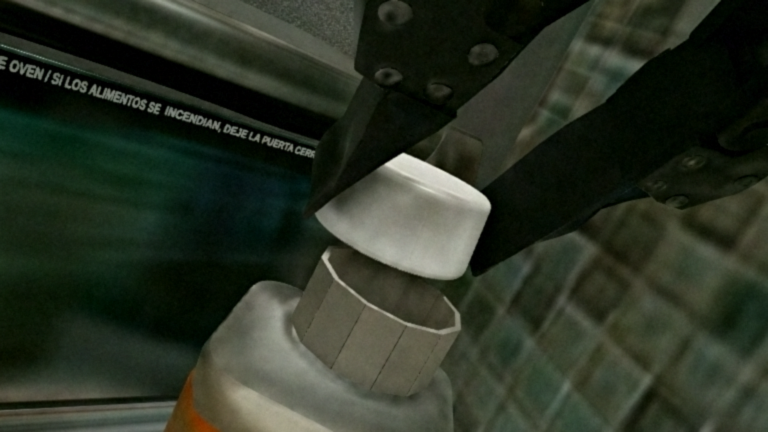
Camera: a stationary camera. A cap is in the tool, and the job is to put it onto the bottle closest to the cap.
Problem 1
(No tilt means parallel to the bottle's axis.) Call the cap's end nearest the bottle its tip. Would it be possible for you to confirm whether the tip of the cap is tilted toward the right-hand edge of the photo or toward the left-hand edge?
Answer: It is tilted toward the right-hand edge.
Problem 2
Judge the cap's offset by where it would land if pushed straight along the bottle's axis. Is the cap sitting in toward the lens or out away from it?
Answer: out
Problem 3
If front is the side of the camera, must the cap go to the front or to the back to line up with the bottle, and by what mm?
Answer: To the front, 16.5 mm.
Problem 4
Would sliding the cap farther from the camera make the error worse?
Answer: Yes
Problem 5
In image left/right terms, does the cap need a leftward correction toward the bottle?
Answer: No
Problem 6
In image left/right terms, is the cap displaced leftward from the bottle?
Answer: Yes
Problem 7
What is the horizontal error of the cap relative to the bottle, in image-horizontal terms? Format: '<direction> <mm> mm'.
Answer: left 6.5 mm
